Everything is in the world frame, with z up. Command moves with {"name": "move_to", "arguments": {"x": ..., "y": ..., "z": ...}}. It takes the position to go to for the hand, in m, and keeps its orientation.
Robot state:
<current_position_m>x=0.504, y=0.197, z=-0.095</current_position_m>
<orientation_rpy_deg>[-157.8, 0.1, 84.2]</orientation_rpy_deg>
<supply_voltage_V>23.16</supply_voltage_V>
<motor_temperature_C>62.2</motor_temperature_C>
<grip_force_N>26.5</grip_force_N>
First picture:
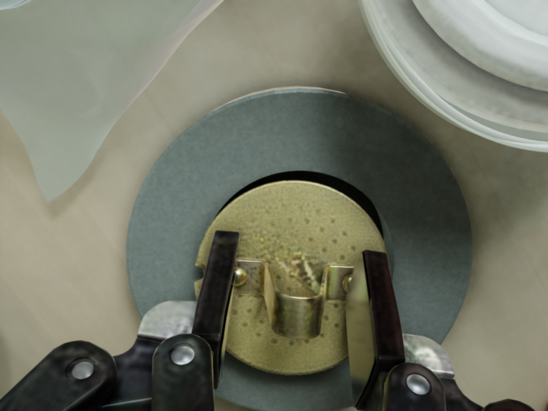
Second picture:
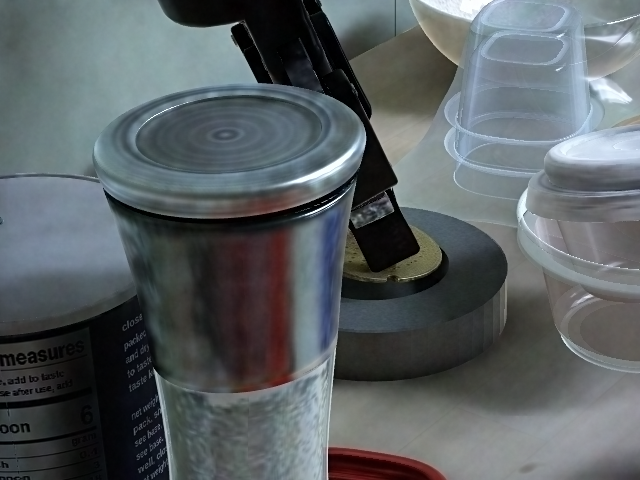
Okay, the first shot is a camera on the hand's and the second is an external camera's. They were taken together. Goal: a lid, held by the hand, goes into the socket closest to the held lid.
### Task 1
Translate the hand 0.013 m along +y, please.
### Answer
{"name": "move_to", "arguments": {"x": 0.504, "y": 0.210, "z": -0.095}}
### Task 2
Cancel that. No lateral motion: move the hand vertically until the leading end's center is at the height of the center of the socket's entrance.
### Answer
{"name": "move_to", "arguments": {"x": 0.504, "y": 0.197, "z": -0.101}}
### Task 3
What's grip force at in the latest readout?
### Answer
26.5 N
